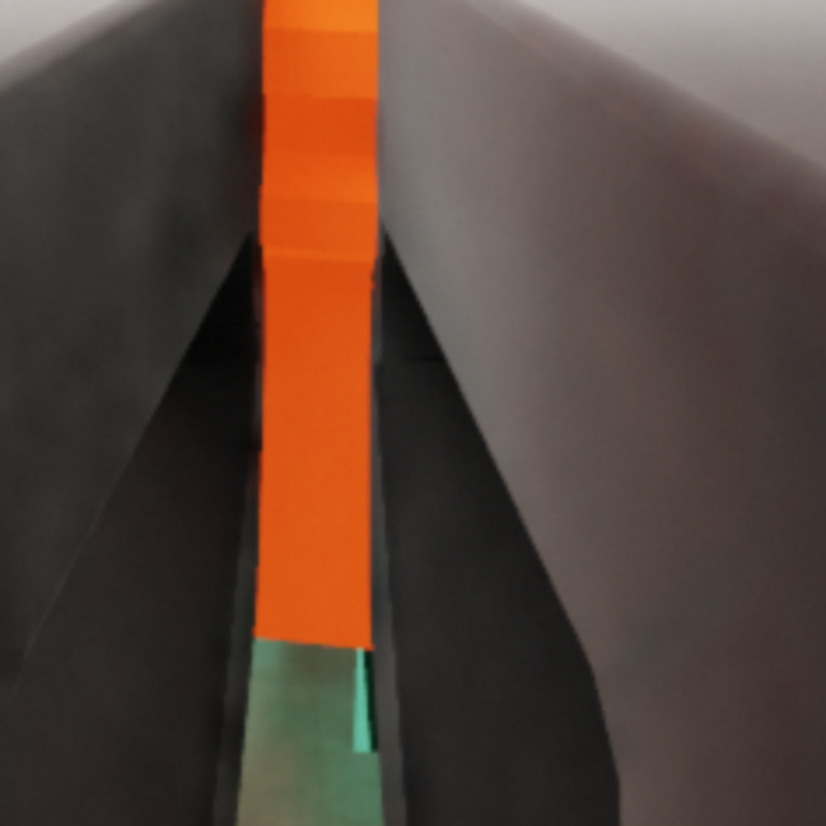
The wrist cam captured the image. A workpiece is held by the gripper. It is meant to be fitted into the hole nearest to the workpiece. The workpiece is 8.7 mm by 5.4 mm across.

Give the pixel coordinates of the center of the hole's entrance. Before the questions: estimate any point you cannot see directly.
(457,664)
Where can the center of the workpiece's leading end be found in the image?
(319,631)
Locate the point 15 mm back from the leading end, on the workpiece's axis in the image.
(323,311)
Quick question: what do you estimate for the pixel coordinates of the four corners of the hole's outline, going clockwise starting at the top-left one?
(358,588), (552,585), (568,750), (354,751)
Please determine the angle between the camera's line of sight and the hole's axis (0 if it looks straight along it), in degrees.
55
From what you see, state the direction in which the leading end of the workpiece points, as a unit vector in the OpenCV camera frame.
[0.04, 0.90, 0.43]
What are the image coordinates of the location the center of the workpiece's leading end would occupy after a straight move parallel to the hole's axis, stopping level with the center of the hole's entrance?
(322,670)
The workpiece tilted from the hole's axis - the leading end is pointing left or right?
left
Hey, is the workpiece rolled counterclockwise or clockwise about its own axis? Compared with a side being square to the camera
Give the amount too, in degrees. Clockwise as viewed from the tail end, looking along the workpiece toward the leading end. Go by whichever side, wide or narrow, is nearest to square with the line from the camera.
7 deg clockwise
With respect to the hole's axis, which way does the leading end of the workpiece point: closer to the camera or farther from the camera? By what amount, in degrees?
1 deg farther
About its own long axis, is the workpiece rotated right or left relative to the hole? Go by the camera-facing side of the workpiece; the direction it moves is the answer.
left
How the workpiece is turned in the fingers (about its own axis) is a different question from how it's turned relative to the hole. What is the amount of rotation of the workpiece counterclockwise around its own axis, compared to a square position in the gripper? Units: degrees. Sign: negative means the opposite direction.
-7
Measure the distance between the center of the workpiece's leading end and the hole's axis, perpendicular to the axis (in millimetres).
6
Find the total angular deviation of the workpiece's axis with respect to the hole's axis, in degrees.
4
